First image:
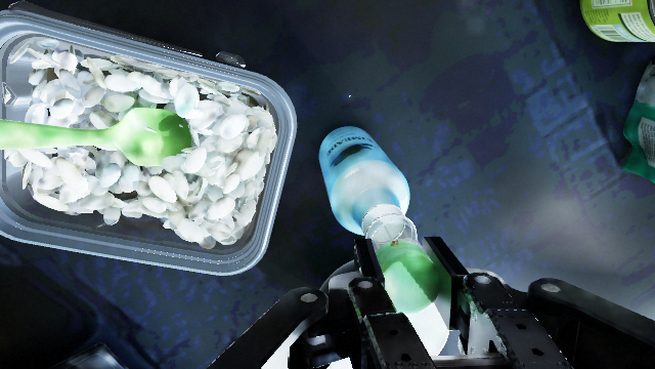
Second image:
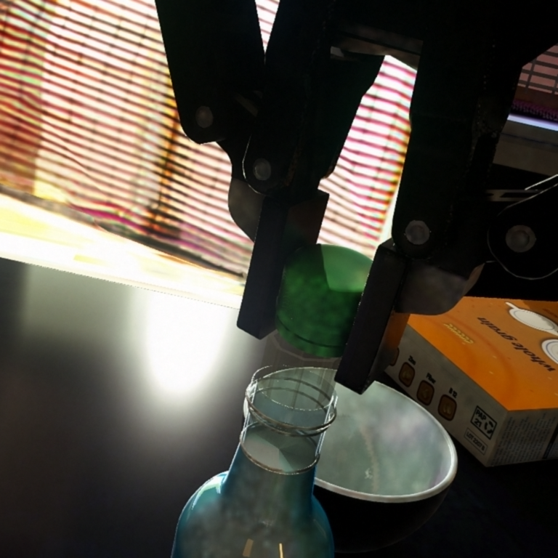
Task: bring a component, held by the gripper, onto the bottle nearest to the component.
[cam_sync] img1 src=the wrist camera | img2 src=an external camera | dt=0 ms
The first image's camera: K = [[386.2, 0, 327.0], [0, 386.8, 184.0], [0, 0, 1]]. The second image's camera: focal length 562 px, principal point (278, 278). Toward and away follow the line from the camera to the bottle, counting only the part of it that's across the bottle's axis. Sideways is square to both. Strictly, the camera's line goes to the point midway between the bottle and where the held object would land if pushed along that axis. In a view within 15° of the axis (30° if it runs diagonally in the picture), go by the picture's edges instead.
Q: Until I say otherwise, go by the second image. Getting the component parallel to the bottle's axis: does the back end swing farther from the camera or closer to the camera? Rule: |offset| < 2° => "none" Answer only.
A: Farther
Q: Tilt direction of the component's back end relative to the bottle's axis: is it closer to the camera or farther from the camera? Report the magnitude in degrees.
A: Closer, 13.1°
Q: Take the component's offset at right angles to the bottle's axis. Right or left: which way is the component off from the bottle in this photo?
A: It's off to the right.
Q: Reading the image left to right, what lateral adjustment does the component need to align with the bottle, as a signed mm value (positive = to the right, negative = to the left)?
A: -2.8 mm
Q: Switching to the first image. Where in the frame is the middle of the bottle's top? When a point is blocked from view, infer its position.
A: (401, 257)
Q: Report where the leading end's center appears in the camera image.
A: (398, 267)
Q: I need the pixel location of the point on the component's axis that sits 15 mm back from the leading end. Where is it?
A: (406, 281)
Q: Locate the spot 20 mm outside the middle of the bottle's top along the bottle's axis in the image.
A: (415, 285)
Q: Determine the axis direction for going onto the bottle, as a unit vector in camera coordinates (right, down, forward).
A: [-0.10, -0.36, 0.93]
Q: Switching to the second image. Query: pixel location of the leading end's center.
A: (321, 326)
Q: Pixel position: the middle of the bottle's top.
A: (306, 343)
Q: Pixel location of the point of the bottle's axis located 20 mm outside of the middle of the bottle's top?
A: (324, 273)
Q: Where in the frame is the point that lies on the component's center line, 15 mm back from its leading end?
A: (333, 279)
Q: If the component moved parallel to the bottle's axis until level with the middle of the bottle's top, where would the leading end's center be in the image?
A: (316, 345)
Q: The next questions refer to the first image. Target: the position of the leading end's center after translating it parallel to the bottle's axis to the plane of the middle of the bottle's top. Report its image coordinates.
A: (395, 260)
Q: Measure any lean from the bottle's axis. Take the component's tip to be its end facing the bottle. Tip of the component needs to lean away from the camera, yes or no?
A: No
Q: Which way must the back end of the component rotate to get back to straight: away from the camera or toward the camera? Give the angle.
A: Away from the camera, 13.1°
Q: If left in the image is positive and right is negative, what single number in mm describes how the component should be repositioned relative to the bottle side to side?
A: -2.8 mm
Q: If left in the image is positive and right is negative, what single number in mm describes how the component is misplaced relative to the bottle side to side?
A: +2.8 mm
